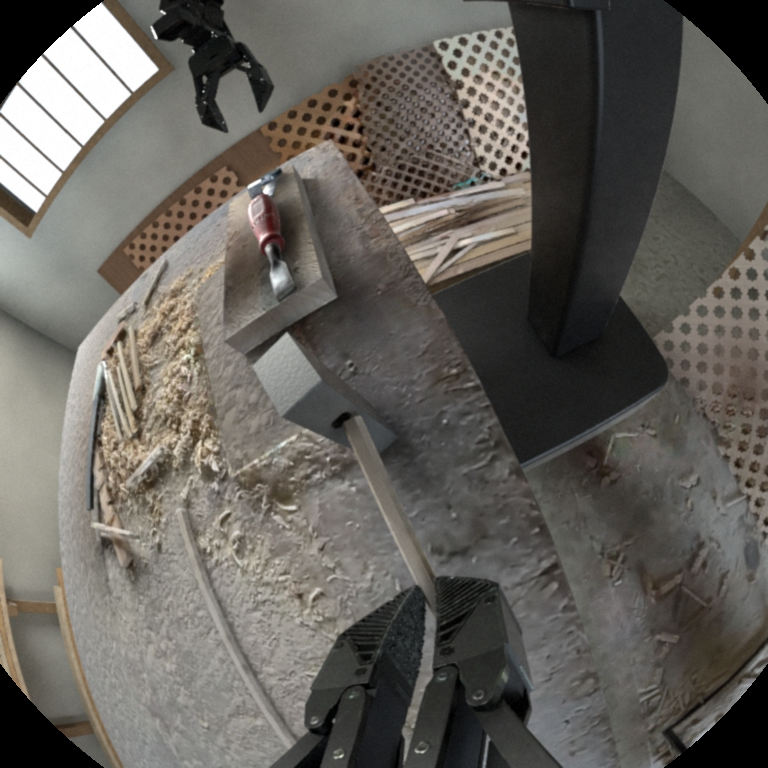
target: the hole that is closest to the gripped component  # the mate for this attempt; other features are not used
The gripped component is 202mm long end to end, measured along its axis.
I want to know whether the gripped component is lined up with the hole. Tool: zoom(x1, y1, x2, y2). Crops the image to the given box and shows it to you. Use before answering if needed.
zoom(300, 380, 400, 480)
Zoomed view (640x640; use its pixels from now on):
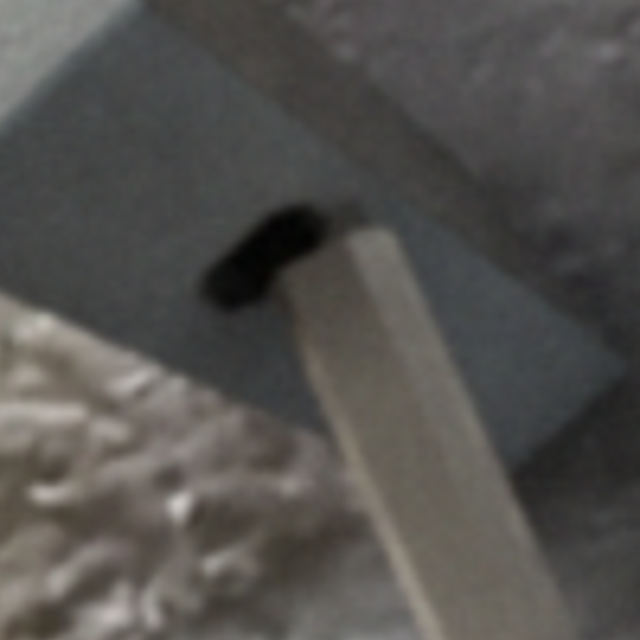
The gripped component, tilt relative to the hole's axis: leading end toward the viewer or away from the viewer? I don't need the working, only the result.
Toward
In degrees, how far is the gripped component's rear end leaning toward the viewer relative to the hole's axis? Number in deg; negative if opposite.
-13
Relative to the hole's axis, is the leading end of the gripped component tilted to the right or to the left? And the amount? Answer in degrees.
Right, 13 deg
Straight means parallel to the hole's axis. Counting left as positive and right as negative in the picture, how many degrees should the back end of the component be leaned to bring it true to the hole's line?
-13°
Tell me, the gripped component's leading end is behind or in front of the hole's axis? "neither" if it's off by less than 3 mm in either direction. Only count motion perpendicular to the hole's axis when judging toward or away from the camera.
neither
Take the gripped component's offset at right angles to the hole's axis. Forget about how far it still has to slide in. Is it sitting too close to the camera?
No
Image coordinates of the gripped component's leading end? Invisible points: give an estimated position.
(331, 259)
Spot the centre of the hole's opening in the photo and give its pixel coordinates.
(265, 258)
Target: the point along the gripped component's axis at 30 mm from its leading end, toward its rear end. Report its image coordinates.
(479, 589)
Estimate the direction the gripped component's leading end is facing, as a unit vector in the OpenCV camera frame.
[-0.42, -0.85, 0.31]
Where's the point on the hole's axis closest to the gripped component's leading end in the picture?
(282, 281)
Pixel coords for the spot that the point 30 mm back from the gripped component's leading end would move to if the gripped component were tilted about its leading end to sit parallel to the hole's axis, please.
(543, 530)
